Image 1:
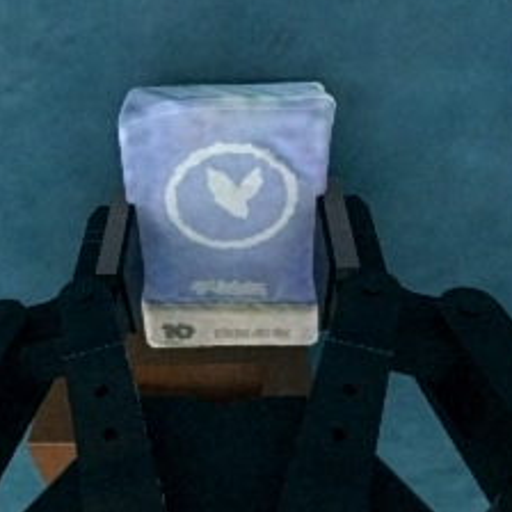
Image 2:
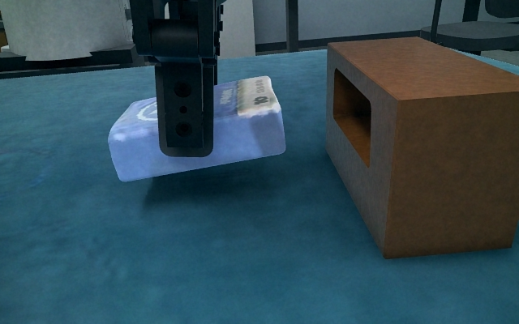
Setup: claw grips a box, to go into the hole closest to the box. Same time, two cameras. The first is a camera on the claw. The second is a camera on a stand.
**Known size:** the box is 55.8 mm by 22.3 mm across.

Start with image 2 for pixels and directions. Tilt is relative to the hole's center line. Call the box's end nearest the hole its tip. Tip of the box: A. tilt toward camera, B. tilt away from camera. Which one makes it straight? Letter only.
B
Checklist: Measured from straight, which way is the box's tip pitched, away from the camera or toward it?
The tip is pitched 3.4° toward the camera.
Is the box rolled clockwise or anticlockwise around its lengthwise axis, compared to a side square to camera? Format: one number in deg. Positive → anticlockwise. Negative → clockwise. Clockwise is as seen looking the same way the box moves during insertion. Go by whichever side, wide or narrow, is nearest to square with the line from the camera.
-19.1
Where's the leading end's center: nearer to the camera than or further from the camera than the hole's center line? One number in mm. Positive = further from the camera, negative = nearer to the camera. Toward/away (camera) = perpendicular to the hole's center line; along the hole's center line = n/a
+18
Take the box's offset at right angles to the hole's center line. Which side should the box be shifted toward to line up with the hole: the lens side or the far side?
the lens side
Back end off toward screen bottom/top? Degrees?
Toward screen bottom, 6.7°
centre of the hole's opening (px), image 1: [180, 392]
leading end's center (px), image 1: [229, 328]
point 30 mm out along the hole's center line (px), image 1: [171, 334]
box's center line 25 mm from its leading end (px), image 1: [227, 263]
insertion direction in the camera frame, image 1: [0.10, 0.75, 0.65]
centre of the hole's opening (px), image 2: [349, 111]
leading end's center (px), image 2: [278, 109]
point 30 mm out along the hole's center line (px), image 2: [281, 116]
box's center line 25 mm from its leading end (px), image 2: [227, 119]
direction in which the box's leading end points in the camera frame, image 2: [0.98, -0.19, -0.03]
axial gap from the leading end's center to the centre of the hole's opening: 29 mm
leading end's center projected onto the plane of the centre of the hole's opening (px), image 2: [339, 104]
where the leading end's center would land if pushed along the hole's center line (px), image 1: [232, 386]
